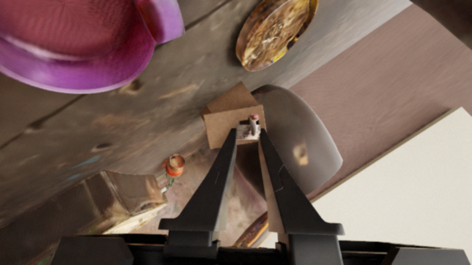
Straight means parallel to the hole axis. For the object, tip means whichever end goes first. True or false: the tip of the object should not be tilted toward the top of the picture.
False
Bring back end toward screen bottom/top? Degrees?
Toward screen bottom, 13°
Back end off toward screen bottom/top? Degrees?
Toward screen top, 13°
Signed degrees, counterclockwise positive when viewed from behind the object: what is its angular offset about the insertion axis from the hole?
-10
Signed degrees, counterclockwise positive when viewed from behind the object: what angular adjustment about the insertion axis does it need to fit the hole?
+10
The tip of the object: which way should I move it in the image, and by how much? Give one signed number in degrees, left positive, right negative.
-3°
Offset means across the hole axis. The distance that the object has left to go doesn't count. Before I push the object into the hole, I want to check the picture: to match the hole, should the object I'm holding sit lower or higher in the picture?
higher
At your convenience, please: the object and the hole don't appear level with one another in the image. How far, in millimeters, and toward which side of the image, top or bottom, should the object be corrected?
Toward the top, 3.0 mm
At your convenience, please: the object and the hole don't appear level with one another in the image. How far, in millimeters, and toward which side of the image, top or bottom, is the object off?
Toward the bottom, 3.0 mm
